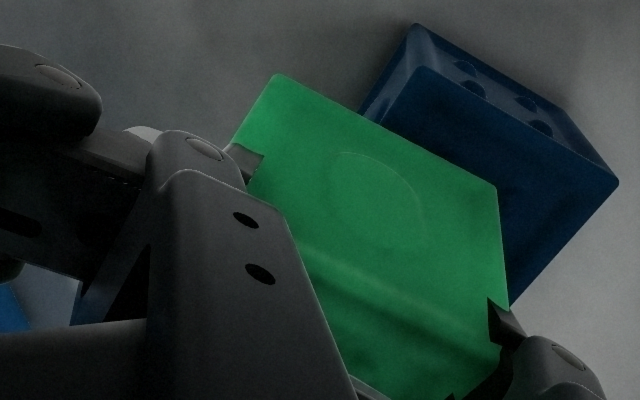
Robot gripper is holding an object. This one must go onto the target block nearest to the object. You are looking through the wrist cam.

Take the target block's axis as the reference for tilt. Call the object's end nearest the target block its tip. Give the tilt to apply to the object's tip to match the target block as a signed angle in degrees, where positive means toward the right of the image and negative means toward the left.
-4°

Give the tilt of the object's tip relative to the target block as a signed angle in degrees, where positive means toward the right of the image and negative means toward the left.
+4°

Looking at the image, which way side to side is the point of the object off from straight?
Right

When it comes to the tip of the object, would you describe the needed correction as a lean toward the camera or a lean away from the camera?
Away

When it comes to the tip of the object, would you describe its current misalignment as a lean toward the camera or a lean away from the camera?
Toward

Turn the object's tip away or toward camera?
away

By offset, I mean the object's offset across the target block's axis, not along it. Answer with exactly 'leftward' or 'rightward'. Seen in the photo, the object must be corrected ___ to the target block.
rightward

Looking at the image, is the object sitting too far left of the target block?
Yes

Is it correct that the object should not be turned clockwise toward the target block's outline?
No

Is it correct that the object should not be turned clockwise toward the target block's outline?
No

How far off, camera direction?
2.0 mm too close to the camera.

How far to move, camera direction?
2.0 mm away from the camera.

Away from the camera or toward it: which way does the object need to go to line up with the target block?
away
